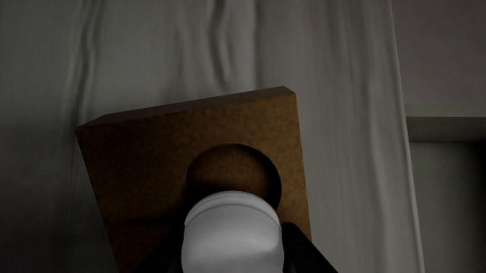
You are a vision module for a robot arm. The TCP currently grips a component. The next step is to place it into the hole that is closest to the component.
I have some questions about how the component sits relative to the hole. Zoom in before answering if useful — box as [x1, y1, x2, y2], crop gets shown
[160, 83, 350, 273]
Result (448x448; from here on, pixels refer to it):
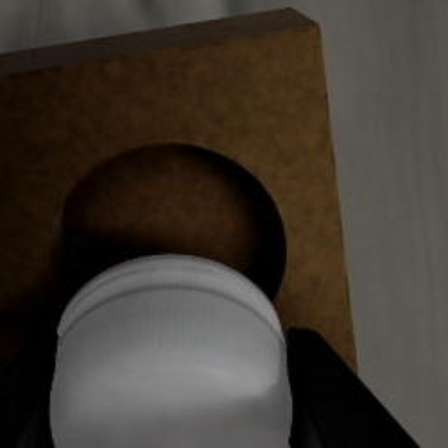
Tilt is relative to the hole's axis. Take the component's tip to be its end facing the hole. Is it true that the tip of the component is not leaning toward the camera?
No
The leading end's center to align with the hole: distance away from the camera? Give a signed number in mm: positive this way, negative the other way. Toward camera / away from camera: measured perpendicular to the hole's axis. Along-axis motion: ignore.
-10
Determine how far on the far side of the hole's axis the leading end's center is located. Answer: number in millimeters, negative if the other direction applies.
10
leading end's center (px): (169, 347)
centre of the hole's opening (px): (168, 256)
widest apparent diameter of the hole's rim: 237 px
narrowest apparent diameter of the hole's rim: 215 px
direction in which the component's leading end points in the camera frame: [-0.03, -0.41, 0.91]
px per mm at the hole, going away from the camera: 6.0
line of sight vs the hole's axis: 25°
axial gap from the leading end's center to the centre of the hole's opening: 9 mm
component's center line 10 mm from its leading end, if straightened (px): (169, 390)
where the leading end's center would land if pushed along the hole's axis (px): (170, 315)
